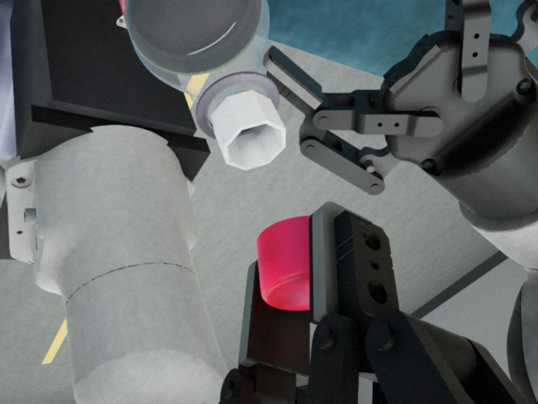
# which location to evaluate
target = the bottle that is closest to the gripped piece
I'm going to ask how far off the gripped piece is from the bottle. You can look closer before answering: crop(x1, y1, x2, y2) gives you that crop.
crop(190, 70, 480, 360)
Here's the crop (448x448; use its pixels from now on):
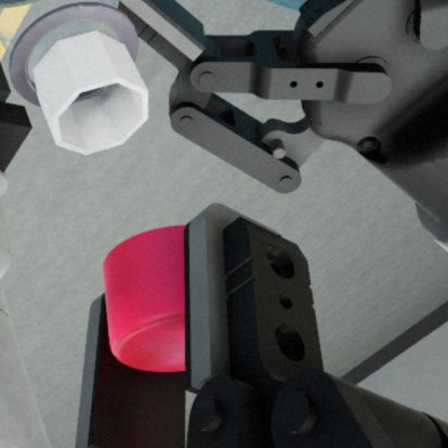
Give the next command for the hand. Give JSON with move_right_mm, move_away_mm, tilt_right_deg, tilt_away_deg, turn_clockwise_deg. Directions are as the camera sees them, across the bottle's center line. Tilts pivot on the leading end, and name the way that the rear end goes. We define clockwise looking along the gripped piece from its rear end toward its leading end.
{"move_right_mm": -1.2, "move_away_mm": -9.6, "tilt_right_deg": 14, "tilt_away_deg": 2, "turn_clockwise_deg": 0}
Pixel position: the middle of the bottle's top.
(101, 118)
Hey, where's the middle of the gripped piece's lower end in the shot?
(172, 262)
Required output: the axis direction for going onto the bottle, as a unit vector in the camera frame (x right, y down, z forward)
[-0.33, -0.77, 0.54]
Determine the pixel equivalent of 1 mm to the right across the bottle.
4.4
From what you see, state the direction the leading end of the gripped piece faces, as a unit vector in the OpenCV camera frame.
[-0.10, -0.83, 0.55]
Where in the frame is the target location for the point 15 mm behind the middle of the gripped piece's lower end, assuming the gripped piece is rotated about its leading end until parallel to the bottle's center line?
(199, 323)
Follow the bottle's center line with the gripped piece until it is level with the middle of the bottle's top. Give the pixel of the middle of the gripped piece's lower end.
(116, 139)
